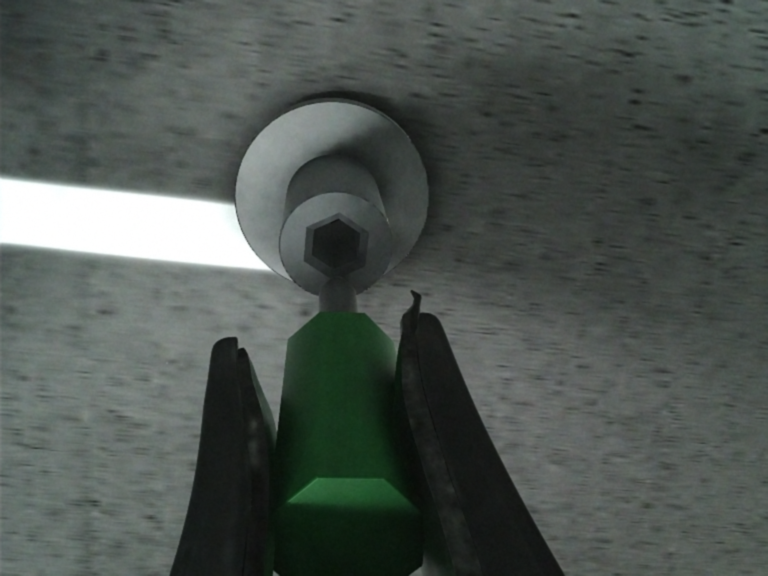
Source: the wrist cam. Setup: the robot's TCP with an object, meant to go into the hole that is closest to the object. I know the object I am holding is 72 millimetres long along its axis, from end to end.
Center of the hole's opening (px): (336, 247)
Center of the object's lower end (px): (337, 282)
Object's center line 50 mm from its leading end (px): (342, 423)
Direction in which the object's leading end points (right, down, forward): [-0.08, -0.37, 0.93]
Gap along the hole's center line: 0.9 mm
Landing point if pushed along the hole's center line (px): (337, 281)
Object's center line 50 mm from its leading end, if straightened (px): (346, 424)

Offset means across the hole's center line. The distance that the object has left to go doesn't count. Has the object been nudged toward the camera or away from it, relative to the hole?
Away from it

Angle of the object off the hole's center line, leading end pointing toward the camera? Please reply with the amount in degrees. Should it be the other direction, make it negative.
-0.2
